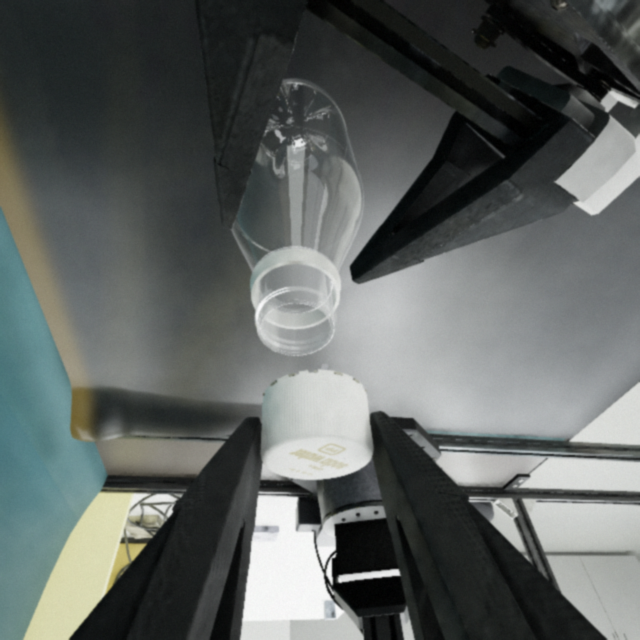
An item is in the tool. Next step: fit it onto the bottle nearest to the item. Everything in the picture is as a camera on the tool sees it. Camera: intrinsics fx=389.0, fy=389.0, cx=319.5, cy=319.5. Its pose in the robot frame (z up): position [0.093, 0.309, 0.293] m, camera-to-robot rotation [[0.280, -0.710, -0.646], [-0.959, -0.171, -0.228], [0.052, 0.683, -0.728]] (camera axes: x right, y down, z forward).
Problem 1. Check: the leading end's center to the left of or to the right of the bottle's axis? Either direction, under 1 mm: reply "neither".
Right
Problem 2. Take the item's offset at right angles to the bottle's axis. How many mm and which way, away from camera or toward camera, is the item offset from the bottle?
9.1 mm away from the camera.
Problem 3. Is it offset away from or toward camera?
Away
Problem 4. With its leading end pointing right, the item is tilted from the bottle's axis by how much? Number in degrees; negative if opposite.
0.2
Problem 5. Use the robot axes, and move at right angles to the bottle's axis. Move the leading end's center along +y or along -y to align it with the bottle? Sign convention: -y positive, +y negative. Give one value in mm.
-7.3
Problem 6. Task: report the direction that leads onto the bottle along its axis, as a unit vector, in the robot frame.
[0.00, 0.00, -1.00]
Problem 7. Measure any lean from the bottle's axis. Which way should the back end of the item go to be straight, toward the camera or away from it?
Toward the camera, by 4.9°.
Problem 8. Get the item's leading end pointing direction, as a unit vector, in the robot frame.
[0.08, 0.02, -1.00]
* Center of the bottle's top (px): (296, 330)
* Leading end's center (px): (314, 399)
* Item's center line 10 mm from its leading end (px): (316, 430)
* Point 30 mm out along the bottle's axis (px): (296, 411)
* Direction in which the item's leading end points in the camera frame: [-0.05, -0.74, 0.67]
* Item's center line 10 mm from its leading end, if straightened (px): (316, 429)
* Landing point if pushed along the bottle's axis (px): (312, 349)
